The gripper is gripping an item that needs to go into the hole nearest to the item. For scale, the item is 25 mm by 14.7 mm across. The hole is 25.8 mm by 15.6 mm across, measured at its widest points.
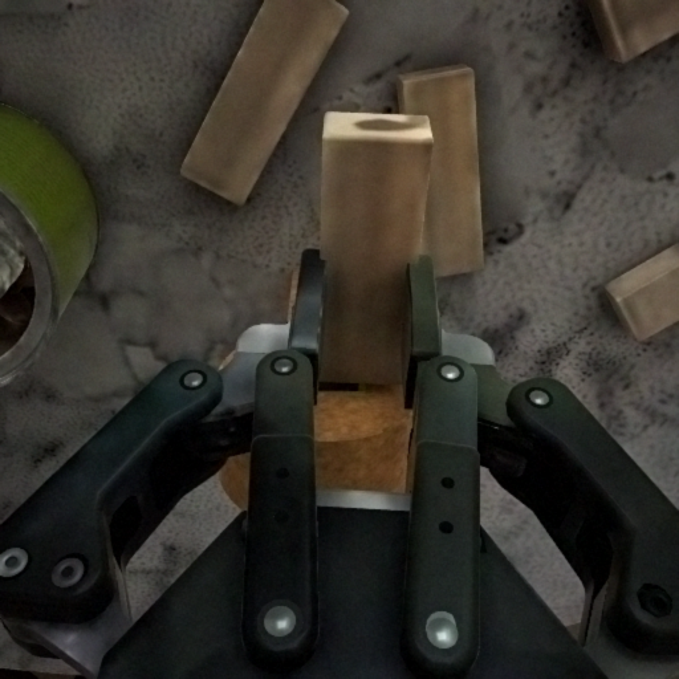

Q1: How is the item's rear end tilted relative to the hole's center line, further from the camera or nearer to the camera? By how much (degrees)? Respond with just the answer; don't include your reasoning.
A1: 11.0 deg nearer
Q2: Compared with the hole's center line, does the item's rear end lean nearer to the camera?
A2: yes
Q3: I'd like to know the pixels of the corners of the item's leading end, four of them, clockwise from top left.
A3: [318, 350], [400, 353], [402, 386], [316, 383]
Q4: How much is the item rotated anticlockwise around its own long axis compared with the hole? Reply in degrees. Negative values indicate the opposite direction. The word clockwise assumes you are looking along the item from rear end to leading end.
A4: -5.0
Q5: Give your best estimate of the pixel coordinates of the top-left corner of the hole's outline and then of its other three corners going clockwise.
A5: [277, 362], [360, 363], [366, 391], [278, 390]
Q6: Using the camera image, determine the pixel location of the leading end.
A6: [359, 367]
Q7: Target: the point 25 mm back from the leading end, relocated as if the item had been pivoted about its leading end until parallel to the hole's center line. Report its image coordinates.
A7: [366, 291]
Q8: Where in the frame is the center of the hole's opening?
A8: [321, 376]
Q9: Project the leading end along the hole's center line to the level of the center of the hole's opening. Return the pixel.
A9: [358, 379]
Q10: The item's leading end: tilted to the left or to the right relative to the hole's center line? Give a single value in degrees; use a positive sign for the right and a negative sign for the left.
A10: 1.2
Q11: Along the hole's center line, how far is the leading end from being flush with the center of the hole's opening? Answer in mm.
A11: 4.0 mm
